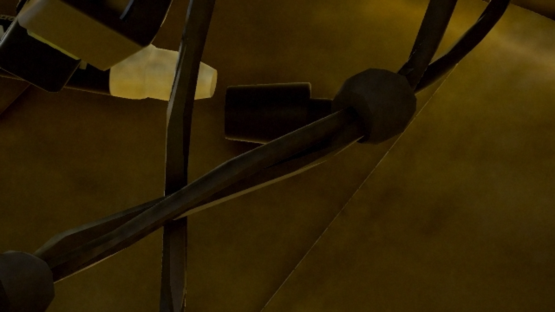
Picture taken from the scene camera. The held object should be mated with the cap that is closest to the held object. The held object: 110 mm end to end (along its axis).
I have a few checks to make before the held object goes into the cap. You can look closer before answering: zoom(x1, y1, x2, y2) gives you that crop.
zoom(90, 0, 260, 170)
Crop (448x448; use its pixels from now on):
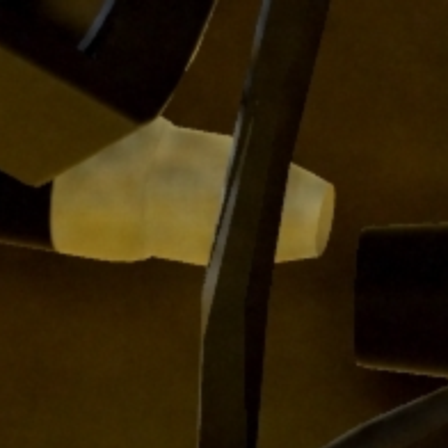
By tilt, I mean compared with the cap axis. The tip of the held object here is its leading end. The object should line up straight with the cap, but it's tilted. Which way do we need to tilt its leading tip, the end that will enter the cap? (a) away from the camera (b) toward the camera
a
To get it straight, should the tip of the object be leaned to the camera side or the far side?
Lean it 6° to the far side.
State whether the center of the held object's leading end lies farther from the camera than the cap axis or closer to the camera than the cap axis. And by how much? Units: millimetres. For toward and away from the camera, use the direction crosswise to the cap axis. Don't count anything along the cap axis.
Unclear from this view: somewhere between 14.0 mm closer and 1.0 mm farther. A closer look or another angle would help.
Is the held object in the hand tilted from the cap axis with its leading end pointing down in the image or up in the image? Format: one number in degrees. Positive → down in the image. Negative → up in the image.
8
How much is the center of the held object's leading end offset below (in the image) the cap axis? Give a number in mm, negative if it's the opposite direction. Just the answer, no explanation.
-8.1
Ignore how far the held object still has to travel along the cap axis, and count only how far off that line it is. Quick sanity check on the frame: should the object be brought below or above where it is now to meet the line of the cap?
Below
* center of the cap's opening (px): [362, 296]
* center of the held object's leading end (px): [325, 220]
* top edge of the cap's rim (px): [364, 229]
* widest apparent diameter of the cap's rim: 133 px
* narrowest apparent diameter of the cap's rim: 10 px
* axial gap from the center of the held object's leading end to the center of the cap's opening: 4.3 mm
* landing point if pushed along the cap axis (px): [364, 221]
